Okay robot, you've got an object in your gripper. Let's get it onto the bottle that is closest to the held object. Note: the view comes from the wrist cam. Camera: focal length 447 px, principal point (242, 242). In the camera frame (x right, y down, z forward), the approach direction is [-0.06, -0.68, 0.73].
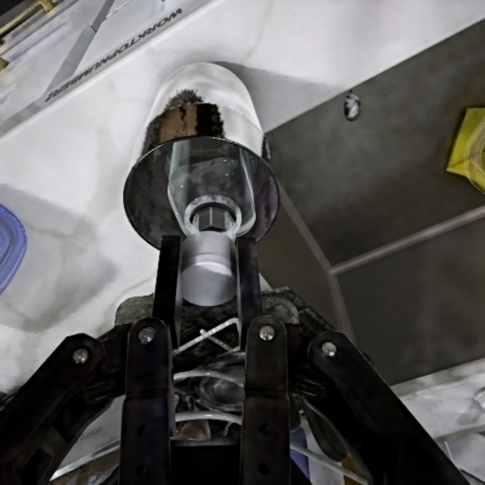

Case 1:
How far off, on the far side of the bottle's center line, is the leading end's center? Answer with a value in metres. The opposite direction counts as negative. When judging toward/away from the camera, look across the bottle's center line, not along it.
0.003
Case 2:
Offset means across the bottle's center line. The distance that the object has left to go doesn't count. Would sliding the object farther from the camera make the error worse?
Yes
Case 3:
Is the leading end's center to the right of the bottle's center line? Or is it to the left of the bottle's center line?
left
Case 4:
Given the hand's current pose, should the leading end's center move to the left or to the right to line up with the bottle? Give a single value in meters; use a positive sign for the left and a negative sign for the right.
-0.002
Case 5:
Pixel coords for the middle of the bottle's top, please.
(213, 240)
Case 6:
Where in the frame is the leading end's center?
(208, 252)
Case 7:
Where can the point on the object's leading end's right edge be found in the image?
(237, 252)
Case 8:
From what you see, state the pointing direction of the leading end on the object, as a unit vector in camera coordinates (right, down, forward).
[-0.05, -0.65, 0.76]
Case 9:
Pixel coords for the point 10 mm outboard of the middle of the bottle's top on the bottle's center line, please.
(213, 258)
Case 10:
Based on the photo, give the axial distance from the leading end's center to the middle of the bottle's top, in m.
0.003 m
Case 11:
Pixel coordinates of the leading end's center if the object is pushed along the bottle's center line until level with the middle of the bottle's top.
(208, 246)
